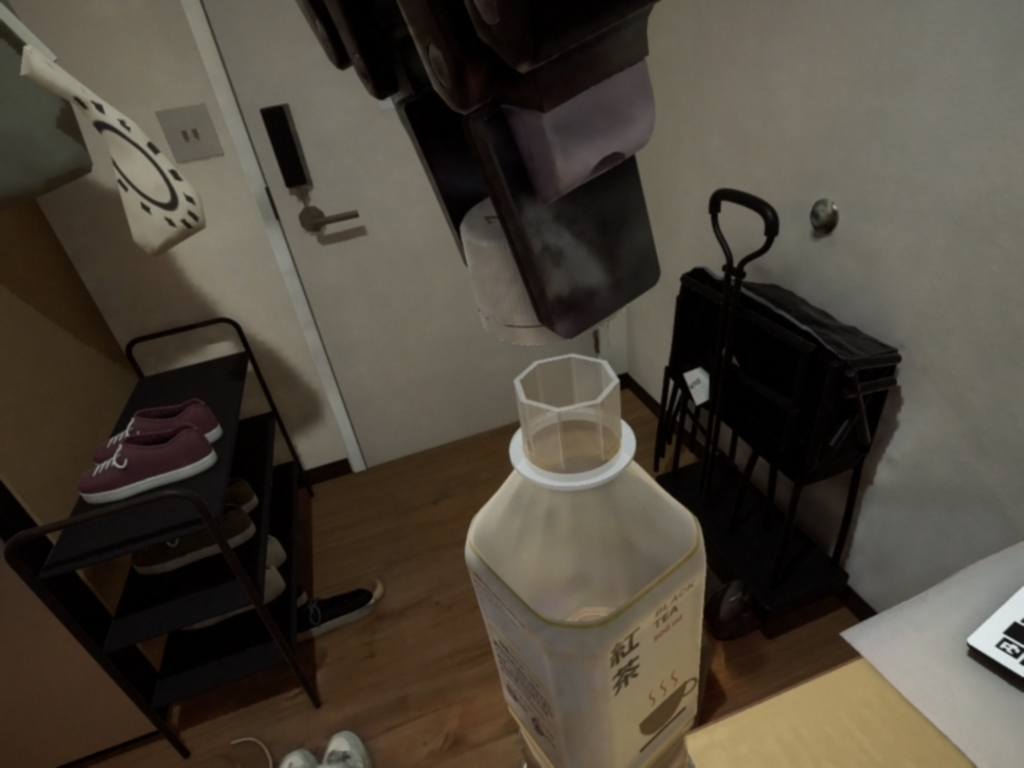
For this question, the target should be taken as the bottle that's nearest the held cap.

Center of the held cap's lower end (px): (555, 302)
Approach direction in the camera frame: [0.14, 0.84, 0.53]
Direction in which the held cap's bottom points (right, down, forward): [0.23, 0.78, 0.57]
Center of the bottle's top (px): (564, 380)

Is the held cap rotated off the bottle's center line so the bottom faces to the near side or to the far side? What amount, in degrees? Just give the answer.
4° to the far side

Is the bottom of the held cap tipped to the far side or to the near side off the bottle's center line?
Far side
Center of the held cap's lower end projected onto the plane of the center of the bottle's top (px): (565, 402)
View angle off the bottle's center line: 58°

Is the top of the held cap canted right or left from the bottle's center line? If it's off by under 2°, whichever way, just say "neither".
Left

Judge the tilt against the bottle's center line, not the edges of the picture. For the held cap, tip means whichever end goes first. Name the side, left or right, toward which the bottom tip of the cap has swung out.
right

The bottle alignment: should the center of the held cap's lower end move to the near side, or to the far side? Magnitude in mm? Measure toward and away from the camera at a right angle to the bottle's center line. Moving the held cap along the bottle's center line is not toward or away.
10 mm to the far side

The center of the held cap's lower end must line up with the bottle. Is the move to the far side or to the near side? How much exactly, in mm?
10 mm to the far side
